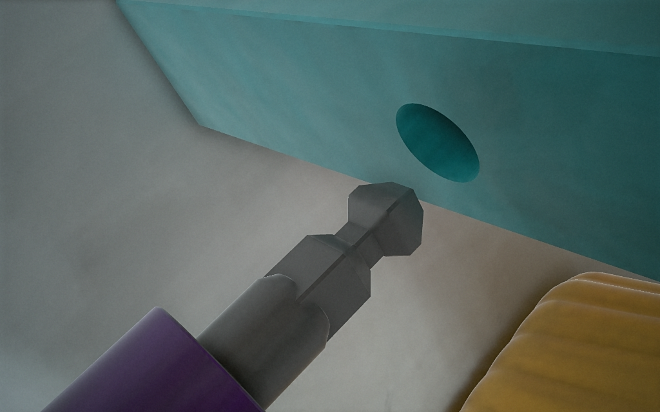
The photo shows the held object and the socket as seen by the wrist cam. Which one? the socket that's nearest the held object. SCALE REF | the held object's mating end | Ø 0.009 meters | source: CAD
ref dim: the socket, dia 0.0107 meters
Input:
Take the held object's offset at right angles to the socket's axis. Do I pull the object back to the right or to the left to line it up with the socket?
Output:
left
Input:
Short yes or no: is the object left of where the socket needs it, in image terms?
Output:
No
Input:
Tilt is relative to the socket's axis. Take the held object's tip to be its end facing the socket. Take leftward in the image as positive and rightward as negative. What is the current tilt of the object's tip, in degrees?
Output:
-2°
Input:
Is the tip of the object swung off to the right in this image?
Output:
Yes.
